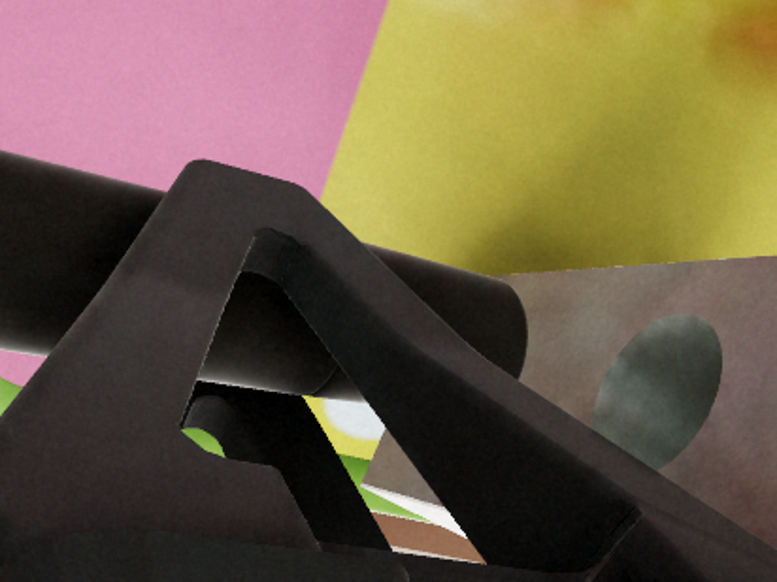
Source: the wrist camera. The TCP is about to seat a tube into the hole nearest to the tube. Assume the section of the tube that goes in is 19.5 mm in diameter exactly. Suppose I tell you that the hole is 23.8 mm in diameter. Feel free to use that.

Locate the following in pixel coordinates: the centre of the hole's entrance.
[653, 392]
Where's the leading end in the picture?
[488, 348]
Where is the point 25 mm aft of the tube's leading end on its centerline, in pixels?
[313, 313]
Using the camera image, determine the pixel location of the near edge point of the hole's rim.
[705, 420]
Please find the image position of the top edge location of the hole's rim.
[697, 315]
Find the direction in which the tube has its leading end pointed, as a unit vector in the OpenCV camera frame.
[0.87, 0.22, 0.44]
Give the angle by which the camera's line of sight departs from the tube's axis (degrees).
57
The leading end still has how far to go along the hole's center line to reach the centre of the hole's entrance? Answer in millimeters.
23.6 mm
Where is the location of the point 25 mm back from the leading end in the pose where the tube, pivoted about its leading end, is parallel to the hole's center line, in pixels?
[327, 257]
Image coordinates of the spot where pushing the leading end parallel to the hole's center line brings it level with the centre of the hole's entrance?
[624, 425]
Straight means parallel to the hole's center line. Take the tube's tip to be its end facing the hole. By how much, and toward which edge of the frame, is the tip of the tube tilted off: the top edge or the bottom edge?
15° toward the top edge
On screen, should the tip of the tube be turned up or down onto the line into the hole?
down
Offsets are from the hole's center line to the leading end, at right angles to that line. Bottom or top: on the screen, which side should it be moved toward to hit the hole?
top
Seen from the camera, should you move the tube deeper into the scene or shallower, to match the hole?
Shallower
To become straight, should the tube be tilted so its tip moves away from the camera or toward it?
It should be tilted so its tip moves toward the camera.
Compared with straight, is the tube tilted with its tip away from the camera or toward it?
It's tilted with its tip away from the camera.
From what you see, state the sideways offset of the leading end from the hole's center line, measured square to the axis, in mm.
6.1
